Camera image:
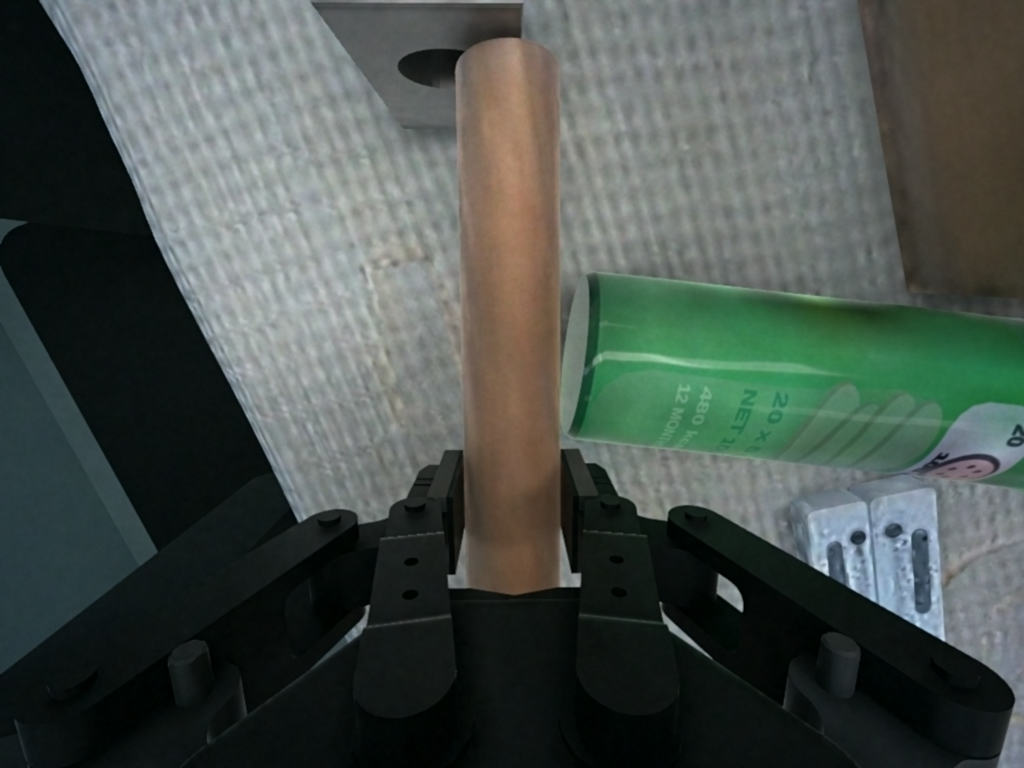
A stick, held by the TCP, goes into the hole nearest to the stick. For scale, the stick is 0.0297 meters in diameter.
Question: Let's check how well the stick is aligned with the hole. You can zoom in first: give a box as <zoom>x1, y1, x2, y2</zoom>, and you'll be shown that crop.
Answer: <zoom>250, 0, 850, 600</zoom>
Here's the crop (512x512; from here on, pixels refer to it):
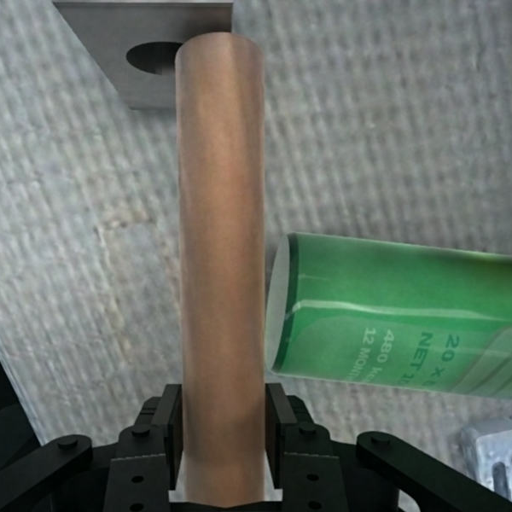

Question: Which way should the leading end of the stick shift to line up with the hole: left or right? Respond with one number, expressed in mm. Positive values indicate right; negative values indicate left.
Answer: -17.7

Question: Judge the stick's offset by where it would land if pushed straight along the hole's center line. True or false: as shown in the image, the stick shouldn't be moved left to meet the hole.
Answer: False

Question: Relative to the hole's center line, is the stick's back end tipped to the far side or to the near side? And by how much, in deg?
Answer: near side, 7 degrees

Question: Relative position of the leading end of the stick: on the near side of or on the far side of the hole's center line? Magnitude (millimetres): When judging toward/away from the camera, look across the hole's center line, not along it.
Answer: near side, 13.4 mm

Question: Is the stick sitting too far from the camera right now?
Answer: No

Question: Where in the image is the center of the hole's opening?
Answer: (169, 60)

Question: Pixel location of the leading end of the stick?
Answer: (219, 56)

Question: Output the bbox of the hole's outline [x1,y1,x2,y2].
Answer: [125, 41, 211, 76]

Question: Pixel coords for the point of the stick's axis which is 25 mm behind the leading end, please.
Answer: (220, 133)

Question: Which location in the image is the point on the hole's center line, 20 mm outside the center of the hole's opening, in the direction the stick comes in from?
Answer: (170, 120)

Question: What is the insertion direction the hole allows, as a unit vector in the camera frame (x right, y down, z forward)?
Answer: [0.00, -0.98, -0.22]

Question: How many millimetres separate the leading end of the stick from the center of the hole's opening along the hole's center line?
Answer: 3.1 mm

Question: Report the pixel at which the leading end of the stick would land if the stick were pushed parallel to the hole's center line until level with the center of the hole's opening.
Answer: (219, 45)
